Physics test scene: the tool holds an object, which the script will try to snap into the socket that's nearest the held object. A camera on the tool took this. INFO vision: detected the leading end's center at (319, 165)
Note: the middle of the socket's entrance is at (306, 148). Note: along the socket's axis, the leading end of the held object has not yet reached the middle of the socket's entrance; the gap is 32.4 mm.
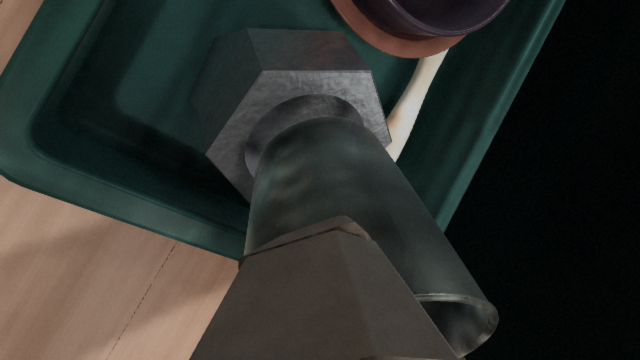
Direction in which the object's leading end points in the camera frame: [-0.17, -0.73, 0.66]
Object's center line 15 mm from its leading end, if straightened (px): (330, 189)

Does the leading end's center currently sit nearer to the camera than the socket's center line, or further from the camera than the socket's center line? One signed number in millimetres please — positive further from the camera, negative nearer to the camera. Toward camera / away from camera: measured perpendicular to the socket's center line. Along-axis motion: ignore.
-18.6

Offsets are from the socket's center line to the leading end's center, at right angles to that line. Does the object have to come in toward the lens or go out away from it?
out
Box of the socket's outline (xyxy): [244, 93, 364, 191]

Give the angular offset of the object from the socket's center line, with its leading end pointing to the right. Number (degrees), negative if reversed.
7

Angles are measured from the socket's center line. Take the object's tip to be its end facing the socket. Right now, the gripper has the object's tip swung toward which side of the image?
Right
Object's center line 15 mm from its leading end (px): (325, 191)
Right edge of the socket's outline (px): (364, 123)
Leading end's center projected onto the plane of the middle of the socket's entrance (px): (300, 121)
